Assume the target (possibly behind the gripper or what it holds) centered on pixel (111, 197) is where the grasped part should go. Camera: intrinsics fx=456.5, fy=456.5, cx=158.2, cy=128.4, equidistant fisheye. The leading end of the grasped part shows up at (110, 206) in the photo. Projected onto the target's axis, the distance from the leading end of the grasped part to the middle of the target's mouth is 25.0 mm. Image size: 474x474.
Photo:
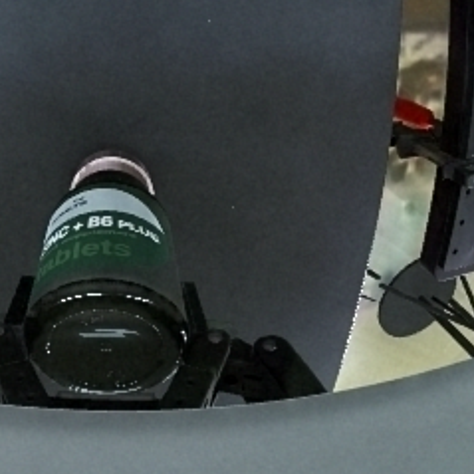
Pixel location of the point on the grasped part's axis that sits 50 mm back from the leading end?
(108, 256)
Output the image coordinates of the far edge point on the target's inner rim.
(111, 231)
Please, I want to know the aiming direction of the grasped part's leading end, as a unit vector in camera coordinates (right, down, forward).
[-0.07, -0.34, 0.94]
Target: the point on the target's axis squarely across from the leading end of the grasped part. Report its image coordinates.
(111, 213)
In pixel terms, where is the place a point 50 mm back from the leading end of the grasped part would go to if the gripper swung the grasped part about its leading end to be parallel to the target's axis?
(110, 247)
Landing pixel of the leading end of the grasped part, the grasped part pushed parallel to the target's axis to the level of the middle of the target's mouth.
(111, 190)
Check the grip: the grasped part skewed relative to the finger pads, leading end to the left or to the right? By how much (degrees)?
0°
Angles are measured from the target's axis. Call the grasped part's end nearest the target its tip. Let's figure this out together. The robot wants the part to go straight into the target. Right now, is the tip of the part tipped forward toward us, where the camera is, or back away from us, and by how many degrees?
Forward toward us, 6 degrees.
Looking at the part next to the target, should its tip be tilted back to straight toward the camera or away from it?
Its tip should be tilted back away from the camera.
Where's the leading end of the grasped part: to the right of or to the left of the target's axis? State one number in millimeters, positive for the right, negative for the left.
0
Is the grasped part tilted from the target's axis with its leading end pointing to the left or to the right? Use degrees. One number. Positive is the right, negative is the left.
1
